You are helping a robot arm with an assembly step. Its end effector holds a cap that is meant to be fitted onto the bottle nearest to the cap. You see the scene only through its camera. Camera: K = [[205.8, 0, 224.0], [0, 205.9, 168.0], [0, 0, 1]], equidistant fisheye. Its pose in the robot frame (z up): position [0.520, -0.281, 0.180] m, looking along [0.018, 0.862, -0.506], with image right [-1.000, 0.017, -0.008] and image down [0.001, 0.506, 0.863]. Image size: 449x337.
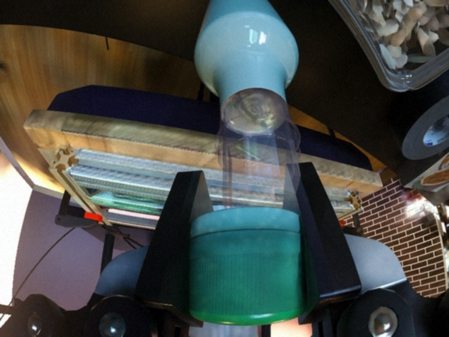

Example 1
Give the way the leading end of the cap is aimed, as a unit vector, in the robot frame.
[0.00, 0.05, -1.00]
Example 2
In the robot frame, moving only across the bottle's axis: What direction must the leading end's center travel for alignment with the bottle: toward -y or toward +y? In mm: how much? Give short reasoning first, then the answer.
Move to the right ≈ 4.3 mm, along [-0.99, -0.14, 0.00]
Move away from the viewer ≈ 1.7 mm, along [-0.14, 0.99, 0.00]
y: 4.3 × -0.14 + 1.7 × 0.99 = 1.1 mm
=> 1.1 mm +y
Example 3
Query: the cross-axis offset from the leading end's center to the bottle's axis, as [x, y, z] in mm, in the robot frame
[-4.5, 1.1, 0.0]
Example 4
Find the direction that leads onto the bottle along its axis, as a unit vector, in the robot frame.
[0.00, 0.00, -1.00]
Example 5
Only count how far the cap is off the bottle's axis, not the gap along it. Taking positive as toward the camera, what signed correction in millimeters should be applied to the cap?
-1.7 mm
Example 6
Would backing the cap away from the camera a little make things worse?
No
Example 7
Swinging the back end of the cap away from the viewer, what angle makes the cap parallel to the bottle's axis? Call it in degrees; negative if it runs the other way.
3
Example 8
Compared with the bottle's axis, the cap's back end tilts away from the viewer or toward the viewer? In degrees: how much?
3° toward
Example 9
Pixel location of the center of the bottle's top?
(263, 206)
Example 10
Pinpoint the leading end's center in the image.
(246, 227)
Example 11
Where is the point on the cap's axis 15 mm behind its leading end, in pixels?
(248, 292)
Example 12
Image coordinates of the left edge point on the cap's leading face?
(193, 228)
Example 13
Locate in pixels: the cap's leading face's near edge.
(242, 205)
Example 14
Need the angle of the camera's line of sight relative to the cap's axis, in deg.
73
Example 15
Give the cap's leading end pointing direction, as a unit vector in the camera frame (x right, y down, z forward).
[0.01, -0.83, 0.55]
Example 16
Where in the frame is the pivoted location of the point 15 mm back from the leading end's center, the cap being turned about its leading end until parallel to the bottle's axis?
(247, 292)
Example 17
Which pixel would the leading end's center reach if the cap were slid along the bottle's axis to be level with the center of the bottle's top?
(246, 205)
